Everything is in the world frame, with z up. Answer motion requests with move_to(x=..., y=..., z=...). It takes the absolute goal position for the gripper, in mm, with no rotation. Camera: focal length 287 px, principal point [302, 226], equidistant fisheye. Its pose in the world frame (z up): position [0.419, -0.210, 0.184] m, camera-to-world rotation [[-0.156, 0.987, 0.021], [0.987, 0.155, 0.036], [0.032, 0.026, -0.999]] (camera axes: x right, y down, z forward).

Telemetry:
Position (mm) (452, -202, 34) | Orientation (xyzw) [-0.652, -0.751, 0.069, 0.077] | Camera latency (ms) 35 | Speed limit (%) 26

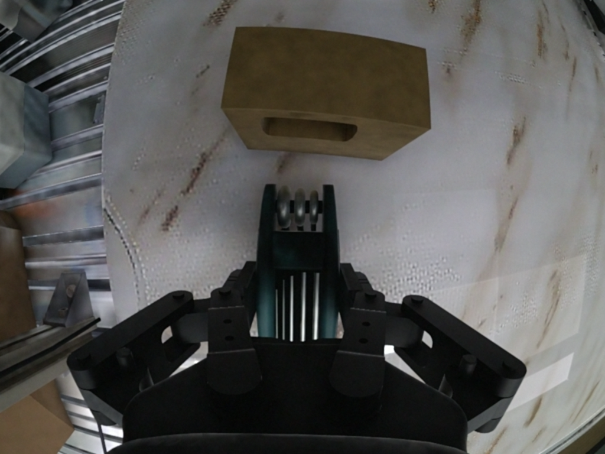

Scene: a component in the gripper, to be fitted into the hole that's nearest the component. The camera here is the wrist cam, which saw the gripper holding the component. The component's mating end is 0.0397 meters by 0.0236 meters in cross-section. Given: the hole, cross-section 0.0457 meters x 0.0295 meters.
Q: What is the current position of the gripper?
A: (452, -202, 34)
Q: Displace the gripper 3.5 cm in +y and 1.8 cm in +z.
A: move_to(x=452, y=-167, z=52)
